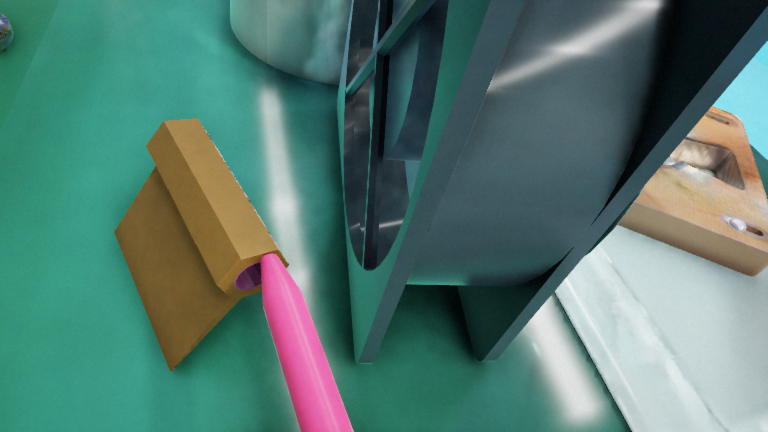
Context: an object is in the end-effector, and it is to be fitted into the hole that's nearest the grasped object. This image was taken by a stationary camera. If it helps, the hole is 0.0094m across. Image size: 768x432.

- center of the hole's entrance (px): x=255, y=275
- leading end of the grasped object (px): x=269, y=259
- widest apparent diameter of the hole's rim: 42 px
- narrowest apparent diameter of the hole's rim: 21 px
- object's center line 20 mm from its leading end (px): x=294, y=334
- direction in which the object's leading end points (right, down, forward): [-0.40, -0.68, 0.62]
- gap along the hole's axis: 1.0 mm
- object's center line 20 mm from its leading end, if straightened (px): x=312, y=331
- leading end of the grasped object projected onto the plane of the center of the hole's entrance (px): x=267, y=256
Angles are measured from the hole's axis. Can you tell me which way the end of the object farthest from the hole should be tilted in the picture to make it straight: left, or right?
Right
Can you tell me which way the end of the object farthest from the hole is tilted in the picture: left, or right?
Left
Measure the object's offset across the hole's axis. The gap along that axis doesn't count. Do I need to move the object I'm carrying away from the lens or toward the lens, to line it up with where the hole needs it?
I need to move it away from the lens.
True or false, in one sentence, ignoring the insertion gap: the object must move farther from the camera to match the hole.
True, it must move farther from the camera.
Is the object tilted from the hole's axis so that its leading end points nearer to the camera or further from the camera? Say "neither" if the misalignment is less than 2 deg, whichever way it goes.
further
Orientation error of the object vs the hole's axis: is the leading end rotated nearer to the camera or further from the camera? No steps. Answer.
further
